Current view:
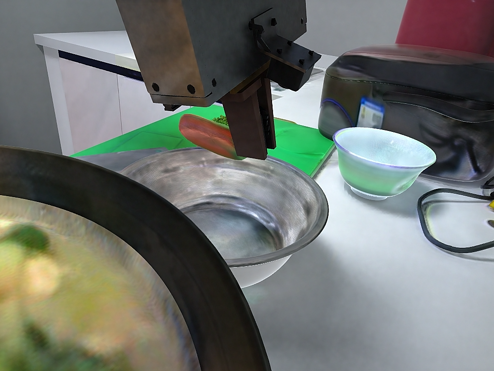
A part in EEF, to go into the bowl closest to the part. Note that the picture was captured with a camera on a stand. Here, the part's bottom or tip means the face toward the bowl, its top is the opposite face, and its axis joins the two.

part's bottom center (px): (211, 151)
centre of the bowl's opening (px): (218, 190)
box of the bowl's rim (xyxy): [112, 150, 318, 257]
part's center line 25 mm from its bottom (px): (216, 125)
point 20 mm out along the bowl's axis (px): (219, 173)
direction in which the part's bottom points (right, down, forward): [-0.20, 0.85, 0.49]
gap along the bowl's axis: 47.7 mm
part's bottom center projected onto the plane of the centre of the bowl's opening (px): (209, 196)
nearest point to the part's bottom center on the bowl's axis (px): (221, 146)
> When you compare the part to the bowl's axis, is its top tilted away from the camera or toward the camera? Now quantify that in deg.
toward, 1 deg
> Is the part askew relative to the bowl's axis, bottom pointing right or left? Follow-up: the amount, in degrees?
left, 6 deg
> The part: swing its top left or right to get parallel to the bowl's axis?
left
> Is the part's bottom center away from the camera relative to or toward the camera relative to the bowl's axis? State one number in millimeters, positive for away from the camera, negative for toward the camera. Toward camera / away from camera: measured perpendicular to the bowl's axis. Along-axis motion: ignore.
-12.0
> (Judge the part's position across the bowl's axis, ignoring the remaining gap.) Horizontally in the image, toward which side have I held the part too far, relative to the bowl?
The left.
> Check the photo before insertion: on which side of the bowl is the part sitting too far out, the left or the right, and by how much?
The left, 8.5 mm
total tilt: 6 deg
